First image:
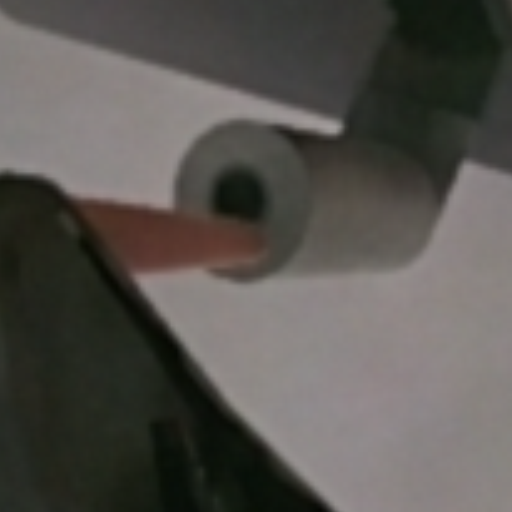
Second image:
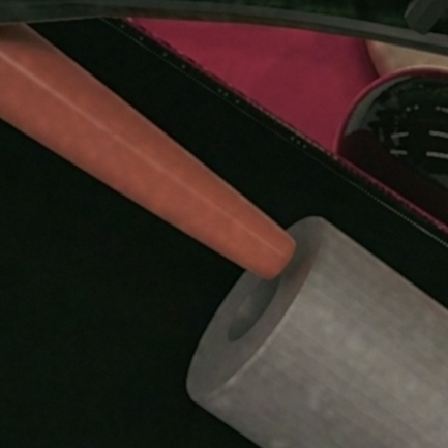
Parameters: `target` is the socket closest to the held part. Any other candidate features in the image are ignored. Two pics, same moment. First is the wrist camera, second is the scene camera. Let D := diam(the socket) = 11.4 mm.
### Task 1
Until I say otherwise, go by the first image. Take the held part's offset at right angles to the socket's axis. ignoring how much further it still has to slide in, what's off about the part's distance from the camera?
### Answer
it's too close
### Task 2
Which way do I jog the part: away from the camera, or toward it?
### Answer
away
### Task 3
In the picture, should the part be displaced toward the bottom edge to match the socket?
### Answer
No
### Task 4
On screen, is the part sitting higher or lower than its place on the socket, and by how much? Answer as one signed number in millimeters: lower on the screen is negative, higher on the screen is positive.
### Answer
-7.3 mm
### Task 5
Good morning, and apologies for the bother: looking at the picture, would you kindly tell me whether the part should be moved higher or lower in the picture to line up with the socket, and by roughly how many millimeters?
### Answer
Higher, by 7.3 mm
